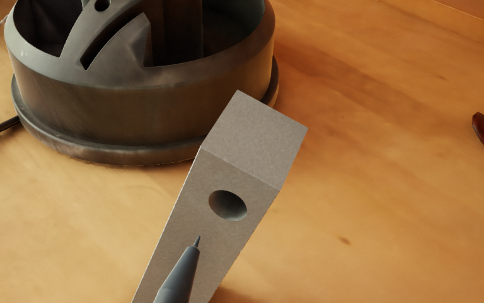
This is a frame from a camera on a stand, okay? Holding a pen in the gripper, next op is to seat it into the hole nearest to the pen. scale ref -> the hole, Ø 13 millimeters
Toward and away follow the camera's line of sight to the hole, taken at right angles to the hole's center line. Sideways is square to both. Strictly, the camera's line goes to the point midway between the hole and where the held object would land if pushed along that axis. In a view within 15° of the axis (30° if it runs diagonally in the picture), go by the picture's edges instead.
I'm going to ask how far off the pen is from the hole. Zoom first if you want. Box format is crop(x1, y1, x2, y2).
crop(70, 93, 280, 303)
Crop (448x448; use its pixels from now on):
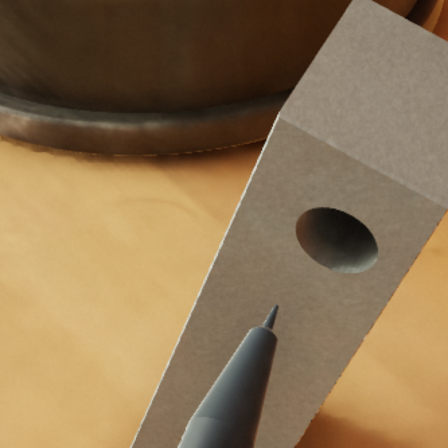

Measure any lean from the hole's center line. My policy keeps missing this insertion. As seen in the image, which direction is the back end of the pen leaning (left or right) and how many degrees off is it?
Right, 5.1 degrees

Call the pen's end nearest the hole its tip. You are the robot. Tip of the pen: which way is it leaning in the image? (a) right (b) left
b

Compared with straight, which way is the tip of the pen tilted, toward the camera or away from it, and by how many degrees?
Toward the camera, 9.8°

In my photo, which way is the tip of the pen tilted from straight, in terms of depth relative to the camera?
Toward the camera

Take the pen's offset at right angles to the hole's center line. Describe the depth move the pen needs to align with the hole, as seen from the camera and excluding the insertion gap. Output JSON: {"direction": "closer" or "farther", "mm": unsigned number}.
{"direction": "farther", "mm": 1.5}

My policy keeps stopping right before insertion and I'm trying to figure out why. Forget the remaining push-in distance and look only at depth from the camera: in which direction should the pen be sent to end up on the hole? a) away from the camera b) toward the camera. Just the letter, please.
a
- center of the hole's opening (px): (336, 240)
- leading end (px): (277, 304)
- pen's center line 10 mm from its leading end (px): (250, 367)
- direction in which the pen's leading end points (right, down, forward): [0.31, -0.74, 0.59]
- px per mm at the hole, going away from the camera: 4.5
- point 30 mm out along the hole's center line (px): (253, 396)
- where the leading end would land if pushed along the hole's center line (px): (321, 225)
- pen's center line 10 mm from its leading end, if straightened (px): (247, 358)
